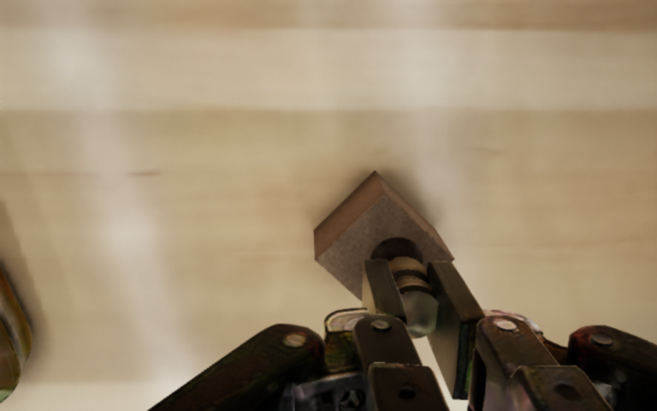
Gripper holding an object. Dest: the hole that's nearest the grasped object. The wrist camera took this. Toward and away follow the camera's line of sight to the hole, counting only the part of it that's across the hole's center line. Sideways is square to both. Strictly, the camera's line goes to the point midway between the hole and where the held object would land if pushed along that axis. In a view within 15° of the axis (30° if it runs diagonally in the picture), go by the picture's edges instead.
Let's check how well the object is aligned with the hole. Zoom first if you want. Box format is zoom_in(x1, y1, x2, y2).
zoom_in(330, 210, 460, 340)
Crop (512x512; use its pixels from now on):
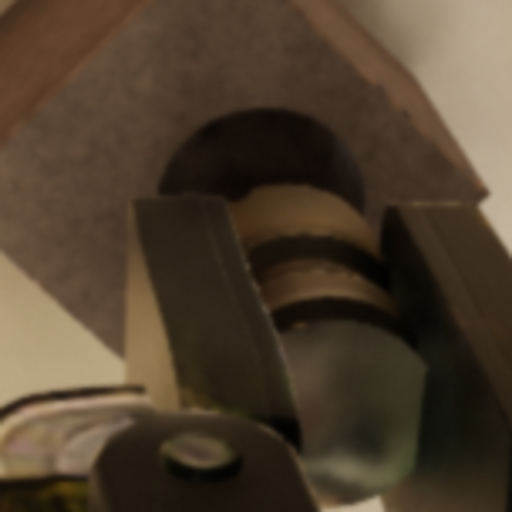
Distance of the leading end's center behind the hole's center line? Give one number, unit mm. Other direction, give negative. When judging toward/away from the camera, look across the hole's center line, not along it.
2.0
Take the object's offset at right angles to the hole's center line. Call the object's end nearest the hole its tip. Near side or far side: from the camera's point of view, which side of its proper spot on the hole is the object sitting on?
Far side
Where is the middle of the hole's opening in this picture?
(260, 206)
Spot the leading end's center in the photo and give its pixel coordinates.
(279, 269)
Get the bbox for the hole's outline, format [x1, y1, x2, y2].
[156, 108, 364, 301]
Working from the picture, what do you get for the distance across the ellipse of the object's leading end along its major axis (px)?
201 px
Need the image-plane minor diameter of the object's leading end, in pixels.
179 px
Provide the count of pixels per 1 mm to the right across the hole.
12.6
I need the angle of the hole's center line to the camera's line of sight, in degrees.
24°
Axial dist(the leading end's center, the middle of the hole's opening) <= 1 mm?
no
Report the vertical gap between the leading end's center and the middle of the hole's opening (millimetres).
7.6 mm
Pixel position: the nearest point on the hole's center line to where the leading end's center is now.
(275, 245)
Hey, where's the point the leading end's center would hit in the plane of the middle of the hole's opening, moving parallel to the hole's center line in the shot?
(263, 230)
